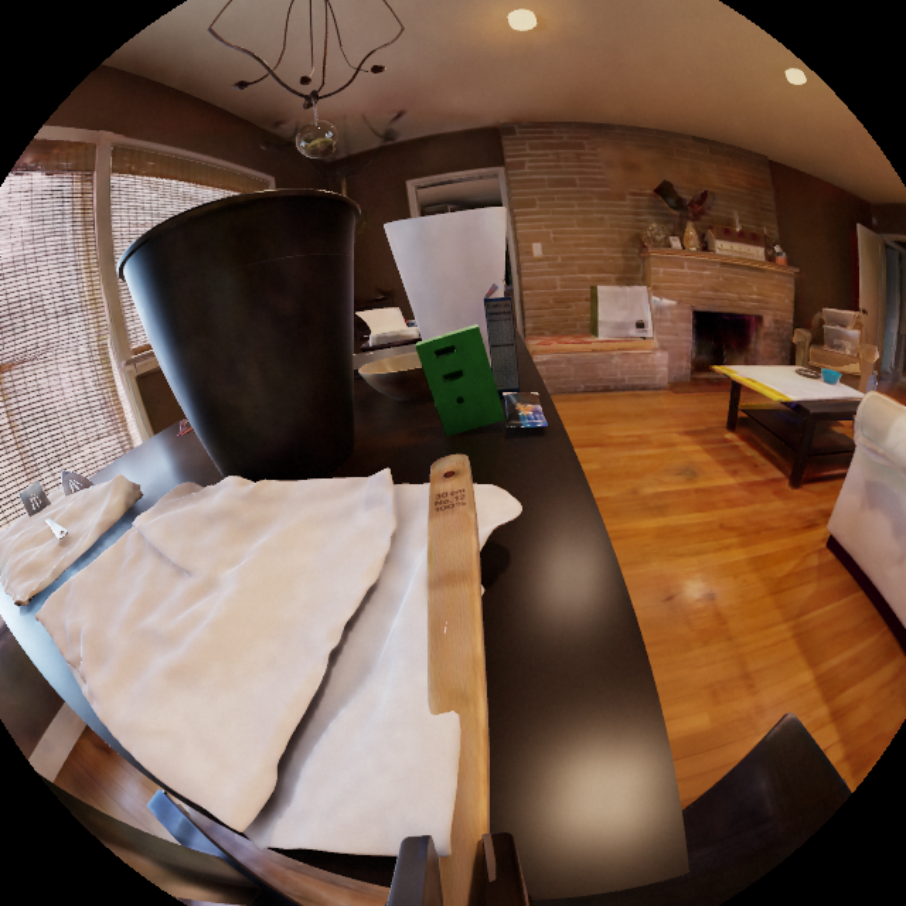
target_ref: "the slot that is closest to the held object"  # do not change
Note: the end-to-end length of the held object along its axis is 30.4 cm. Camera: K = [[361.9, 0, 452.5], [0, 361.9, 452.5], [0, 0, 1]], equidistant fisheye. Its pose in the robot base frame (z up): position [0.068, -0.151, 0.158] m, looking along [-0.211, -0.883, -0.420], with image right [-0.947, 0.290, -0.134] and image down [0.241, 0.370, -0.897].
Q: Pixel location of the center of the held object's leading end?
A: (450, 460)
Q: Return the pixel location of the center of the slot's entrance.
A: (452, 376)
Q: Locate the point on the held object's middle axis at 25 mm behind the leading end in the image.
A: (450, 484)
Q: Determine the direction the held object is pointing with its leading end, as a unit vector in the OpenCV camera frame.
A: [-0.03, -0.48, 0.88]
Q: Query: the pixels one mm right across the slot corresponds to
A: 0.9
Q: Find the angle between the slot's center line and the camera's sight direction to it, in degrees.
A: 13
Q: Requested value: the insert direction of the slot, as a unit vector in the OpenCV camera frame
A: [-0.01, -0.42, 0.91]
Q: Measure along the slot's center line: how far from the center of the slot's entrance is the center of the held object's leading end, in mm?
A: Hard to tell when looking along the axis: about 190 to 230 mm. A look from the side would help.
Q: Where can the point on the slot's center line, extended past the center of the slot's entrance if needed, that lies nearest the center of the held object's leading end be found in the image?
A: (454, 455)
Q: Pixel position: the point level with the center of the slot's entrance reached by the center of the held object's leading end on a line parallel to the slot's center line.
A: (450, 379)
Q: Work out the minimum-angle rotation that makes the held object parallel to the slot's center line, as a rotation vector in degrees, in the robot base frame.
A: [4, -1, -1]
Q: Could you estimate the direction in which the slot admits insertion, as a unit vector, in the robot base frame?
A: [-0.29, -0.96, 0.00]
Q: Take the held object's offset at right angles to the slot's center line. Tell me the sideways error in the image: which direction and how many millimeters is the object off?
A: Left, 3 mm
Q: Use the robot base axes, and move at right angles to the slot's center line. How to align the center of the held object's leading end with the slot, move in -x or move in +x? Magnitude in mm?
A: 3 mm -x
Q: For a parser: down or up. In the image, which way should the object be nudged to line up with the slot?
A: up
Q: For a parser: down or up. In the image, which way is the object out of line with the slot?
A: down
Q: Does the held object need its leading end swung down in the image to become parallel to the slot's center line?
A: Yes
